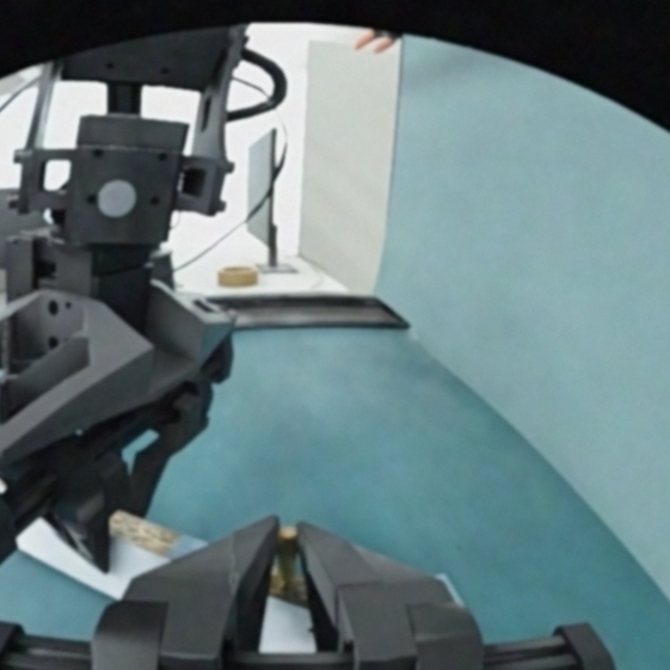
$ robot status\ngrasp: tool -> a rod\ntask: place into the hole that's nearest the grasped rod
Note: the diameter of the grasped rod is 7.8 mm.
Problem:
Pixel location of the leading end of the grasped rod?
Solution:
(286, 576)
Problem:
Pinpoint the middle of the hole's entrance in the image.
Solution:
(274, 582)
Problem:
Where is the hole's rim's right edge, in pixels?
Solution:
(284, 582)
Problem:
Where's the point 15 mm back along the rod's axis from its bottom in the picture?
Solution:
(287, 550)
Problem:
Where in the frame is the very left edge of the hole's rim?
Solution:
(264, 581)
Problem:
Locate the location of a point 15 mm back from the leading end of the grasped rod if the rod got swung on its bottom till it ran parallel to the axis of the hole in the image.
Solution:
(288, 550)
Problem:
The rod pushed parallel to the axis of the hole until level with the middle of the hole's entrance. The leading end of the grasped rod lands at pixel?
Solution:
(286, 579)
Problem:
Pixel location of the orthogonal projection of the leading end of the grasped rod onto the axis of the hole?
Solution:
(274, 579)
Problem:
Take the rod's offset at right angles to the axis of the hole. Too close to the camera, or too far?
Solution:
Too far.
